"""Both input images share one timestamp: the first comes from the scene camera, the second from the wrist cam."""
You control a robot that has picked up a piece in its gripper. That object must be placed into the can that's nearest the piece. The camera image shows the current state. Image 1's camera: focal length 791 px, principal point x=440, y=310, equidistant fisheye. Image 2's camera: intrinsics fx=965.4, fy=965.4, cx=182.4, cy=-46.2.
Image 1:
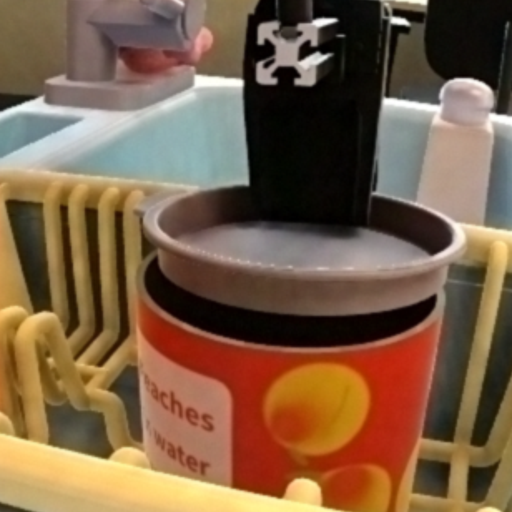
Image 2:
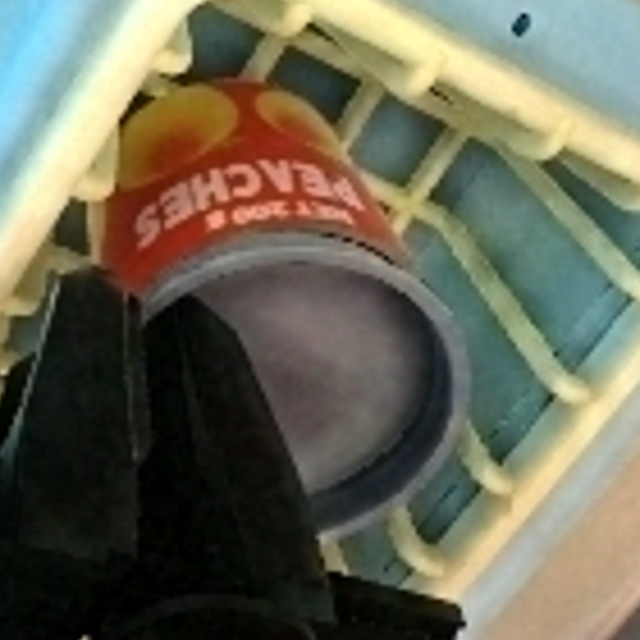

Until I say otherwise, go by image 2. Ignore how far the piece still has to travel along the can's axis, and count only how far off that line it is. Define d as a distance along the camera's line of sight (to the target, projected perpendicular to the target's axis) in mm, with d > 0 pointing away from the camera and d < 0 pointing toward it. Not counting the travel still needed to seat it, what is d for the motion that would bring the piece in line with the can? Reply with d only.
3

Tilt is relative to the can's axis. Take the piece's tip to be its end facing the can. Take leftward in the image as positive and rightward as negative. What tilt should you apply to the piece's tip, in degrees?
4°

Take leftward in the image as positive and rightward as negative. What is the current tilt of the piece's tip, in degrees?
-4°
